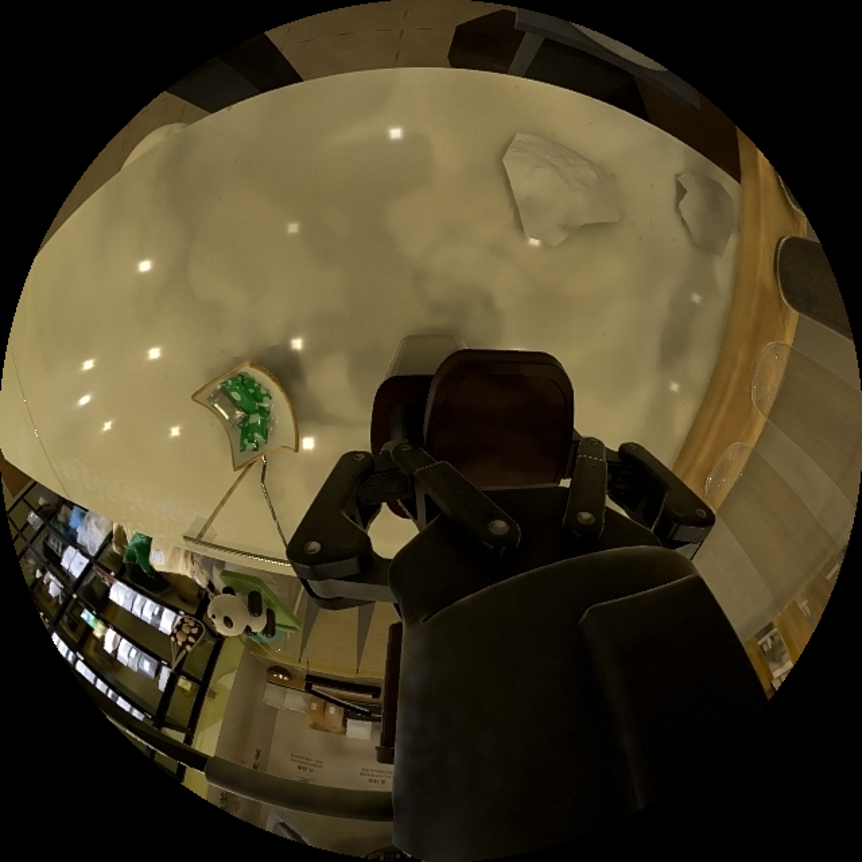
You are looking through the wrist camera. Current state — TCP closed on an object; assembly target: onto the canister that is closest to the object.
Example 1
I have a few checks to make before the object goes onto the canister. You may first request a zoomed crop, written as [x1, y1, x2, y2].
[320, 240, 680, 600]
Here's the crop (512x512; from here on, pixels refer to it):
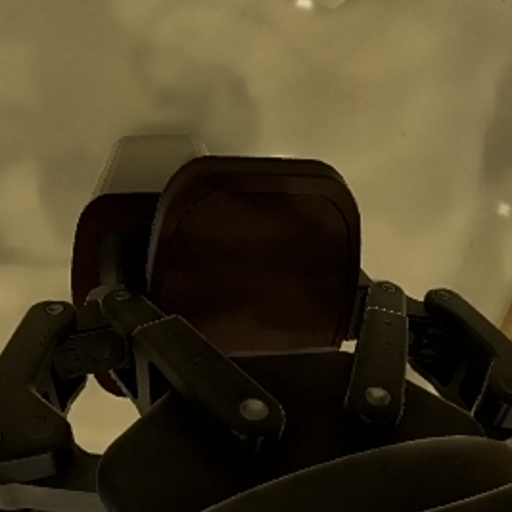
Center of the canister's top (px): (160, 311)
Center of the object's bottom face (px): (249, 297)
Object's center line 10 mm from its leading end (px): (254, 314)
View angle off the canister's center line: 35°
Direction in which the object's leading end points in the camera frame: [0.01, -0.49, 0.87]
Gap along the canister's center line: 9 mm
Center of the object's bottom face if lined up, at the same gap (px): (160, 325)
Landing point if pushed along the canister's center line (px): (244, 284)
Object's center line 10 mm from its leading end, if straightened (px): (254, 314)
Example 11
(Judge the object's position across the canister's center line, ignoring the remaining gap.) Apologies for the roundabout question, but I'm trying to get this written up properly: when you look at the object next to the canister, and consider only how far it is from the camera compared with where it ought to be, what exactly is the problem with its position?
It's too close to the camera
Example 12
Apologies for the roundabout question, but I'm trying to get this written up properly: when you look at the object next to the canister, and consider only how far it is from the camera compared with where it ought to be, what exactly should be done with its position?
Move it farther from the camera
